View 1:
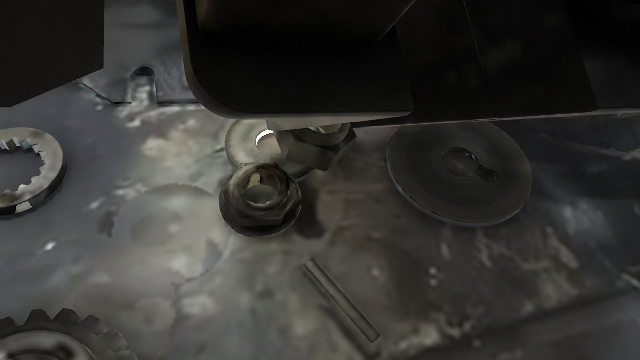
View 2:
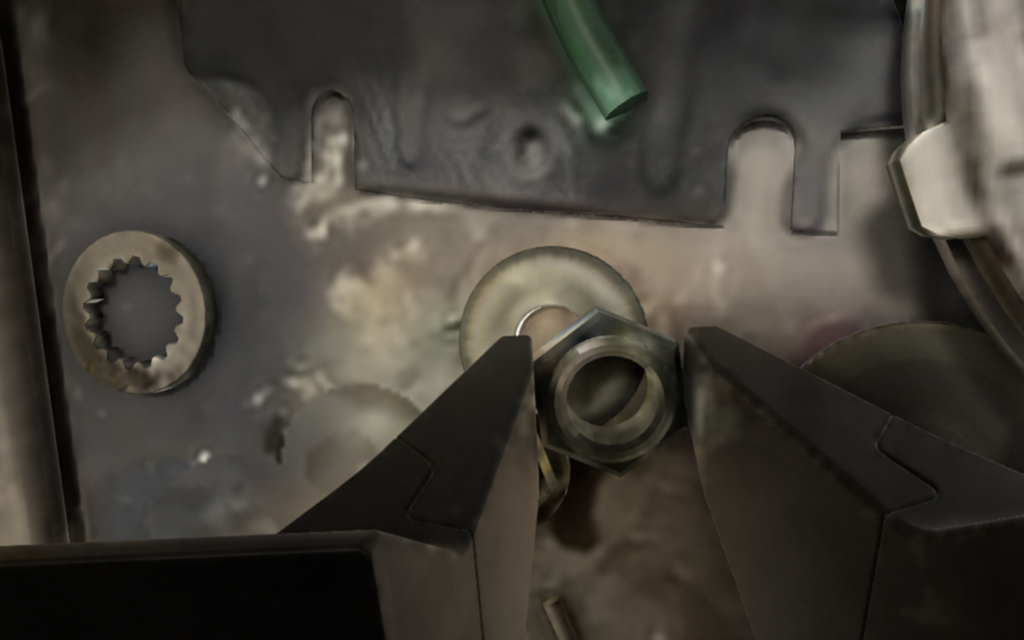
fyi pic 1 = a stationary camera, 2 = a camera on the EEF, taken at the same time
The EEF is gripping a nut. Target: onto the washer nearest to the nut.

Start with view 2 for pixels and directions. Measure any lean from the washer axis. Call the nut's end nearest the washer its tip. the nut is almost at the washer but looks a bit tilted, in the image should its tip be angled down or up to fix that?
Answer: its tip should be angled down.
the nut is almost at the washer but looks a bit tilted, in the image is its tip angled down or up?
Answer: its tip is angled up.
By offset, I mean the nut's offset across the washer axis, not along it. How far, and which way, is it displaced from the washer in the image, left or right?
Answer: 8.9 mm right
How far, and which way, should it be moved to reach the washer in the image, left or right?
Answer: 8.9 mm left
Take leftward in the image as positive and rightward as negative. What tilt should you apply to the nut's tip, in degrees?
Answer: -11°
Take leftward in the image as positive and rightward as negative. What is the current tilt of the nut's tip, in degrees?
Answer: 11°
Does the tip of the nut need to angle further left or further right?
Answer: Further right
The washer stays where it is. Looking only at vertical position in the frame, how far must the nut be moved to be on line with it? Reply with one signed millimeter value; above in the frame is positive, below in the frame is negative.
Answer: +5.5 mm
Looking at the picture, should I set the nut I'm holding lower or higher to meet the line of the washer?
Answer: higher
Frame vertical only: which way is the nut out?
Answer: Toward the bottom
